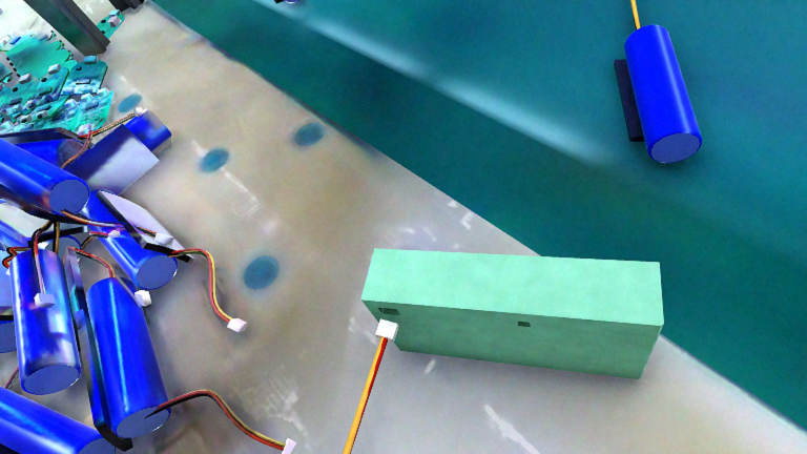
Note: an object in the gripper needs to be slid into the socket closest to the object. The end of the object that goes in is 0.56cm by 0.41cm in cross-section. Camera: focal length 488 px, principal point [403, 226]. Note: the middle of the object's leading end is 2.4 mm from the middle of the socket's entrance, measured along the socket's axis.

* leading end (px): [390, 322]
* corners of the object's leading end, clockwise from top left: [380, 318], [398, 322], [399, 327], [382, 322]
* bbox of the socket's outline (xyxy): [377, 307, 400, 315]

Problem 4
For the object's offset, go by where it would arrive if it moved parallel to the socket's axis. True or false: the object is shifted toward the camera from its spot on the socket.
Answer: False
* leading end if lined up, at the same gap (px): [387, 318]
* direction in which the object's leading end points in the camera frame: [0.31, -0.81, 0.49]

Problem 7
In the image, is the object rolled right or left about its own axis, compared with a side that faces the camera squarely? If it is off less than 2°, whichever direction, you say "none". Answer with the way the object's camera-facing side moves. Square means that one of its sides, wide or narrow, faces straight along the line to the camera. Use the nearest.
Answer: left
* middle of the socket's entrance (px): [389, 311]
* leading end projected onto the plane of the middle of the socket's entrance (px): [391, 315]

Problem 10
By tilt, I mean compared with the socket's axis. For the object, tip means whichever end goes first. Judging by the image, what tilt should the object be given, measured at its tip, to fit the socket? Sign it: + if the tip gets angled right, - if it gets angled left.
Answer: -6°
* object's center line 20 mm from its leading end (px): [367, 385]
